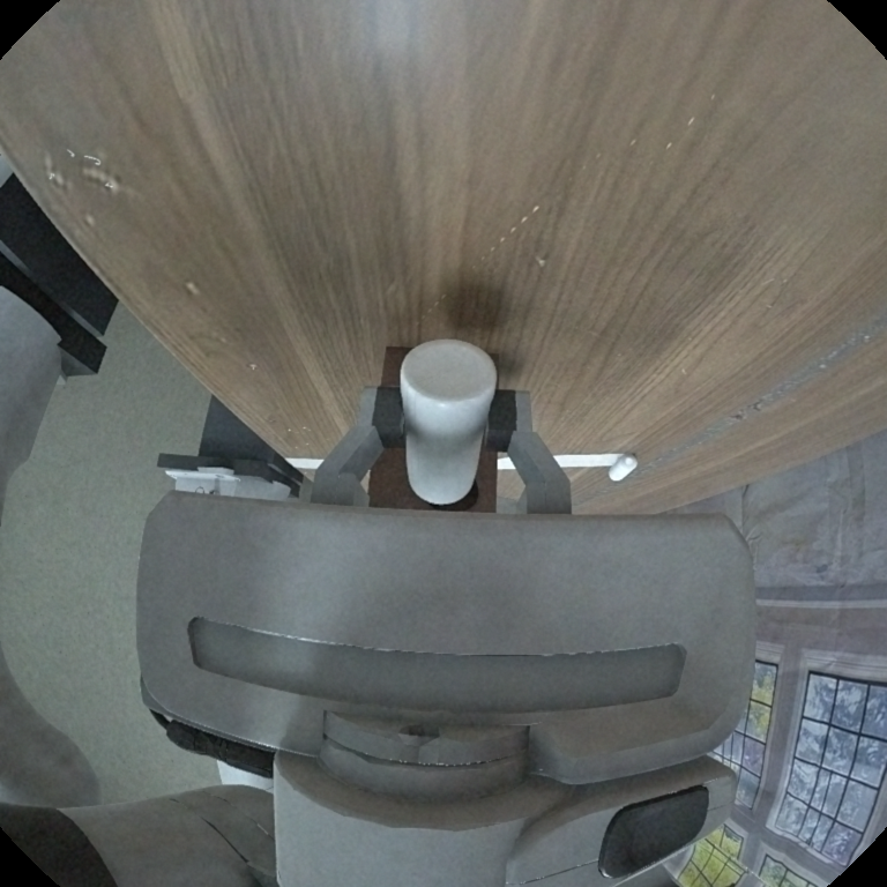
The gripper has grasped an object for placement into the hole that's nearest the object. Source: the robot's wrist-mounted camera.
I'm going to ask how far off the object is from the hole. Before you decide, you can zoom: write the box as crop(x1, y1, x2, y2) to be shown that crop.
crop(300, 330, 570, 600)
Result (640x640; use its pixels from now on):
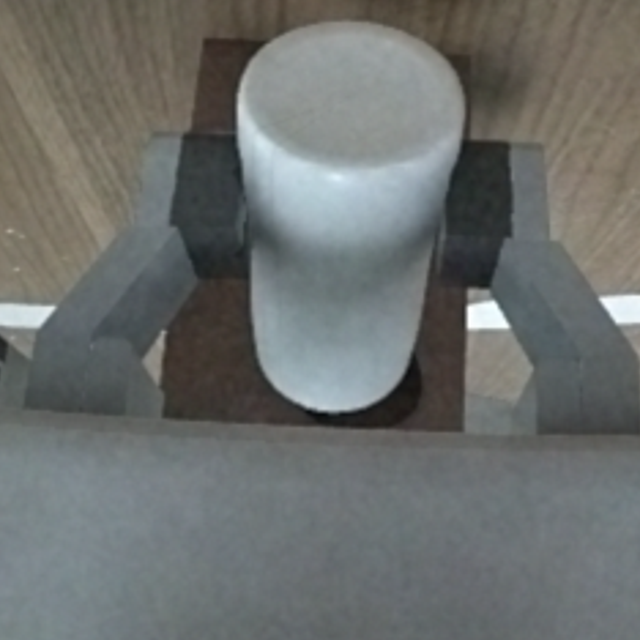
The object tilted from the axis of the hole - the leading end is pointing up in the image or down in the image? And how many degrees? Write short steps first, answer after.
Leading end at (333, 348)
50 mm back along its center line: (343, 210)
If it were straight, that would be at (341, 276)
The difference has a component of 69.2 px up in the image
At about 5.98 px/mm, that's 69.2 / 5.98 = 11.6 mm
Its back end leans asin(11.6 / 50) = 13° that way, so its leading end points down in the image
Answer: 13° down
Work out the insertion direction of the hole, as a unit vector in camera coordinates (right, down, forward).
[-0.03, 0.30, 0.95]
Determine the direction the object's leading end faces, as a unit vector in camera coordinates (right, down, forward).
[-0.04, 0.52, 0.86]
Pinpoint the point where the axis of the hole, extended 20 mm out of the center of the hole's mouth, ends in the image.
(363, 347)
